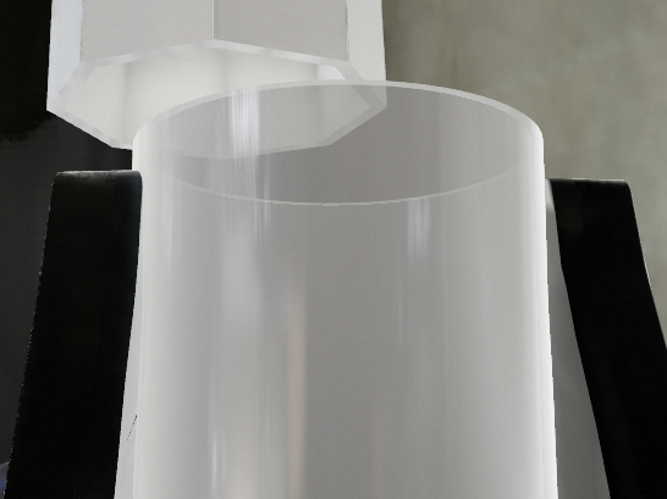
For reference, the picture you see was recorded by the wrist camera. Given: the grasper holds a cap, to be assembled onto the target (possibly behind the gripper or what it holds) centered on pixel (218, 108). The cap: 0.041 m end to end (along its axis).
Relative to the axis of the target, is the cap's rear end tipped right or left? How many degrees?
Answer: left, 1.4°
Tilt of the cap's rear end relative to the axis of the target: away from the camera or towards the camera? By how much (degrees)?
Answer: away, 0.3°
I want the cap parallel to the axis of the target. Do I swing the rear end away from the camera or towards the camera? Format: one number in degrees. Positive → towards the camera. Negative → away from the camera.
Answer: +0.3
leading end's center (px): (338, 153)
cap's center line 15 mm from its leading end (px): (341, 323)
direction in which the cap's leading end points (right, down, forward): [-0.02, -0.95, 0.31]
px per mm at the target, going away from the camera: 3.9
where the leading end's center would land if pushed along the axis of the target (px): (336, 104)
